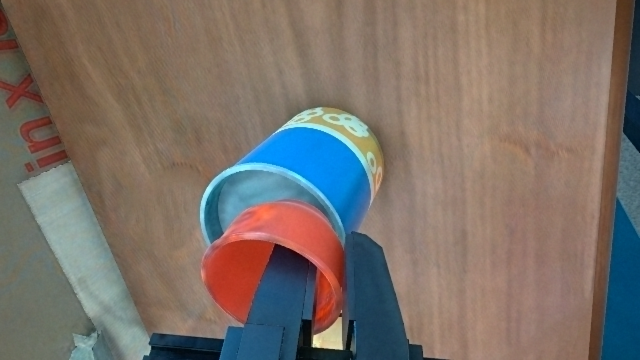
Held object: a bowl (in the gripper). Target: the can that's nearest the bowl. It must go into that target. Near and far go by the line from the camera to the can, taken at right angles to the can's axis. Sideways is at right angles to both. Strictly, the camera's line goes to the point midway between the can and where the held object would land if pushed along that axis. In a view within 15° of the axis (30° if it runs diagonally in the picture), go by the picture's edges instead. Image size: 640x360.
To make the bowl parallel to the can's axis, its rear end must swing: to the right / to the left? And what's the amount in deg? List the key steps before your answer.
Leading end at (296, 227)
10 mm back along its center line: (289, 245)
If it were straight, that would be at (286, 242)
The difference has a component of 4.1 px to the right
At about 2.79 px/mm, that's 4.1 / 2.79 = 1.5 mm
Its rear end leans asin(1.5 / 10) = 9° that way, so its leading end points to the left
So: 9° left
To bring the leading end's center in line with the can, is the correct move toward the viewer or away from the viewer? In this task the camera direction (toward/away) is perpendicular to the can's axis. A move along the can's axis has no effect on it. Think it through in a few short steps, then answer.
Leading end at (296, 227), can at (268, 237)
Gap along the axis ≈ 3.2 mm
Pushed straight in, it lands at (300, 223)
Its miss has a component of 30.6 px toward the viewer
Scale that way ≈ 1.94 px/mm
Offset = 30.6 / 1.94 = 15.8 mm
So: away
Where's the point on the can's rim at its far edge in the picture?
(238, 278)
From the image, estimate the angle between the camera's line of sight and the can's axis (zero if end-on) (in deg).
43
